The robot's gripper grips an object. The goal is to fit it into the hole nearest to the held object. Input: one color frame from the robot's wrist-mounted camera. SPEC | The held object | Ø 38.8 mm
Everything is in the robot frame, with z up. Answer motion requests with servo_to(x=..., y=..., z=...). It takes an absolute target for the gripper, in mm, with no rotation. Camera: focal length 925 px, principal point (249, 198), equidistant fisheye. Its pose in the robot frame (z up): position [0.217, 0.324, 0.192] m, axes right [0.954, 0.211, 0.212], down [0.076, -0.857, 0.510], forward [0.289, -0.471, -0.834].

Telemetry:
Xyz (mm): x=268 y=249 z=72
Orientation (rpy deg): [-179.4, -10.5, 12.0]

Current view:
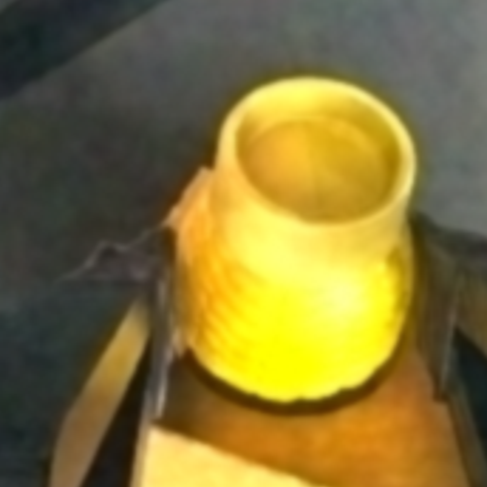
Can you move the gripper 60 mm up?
servo_to(x=268, y=249, z=132)
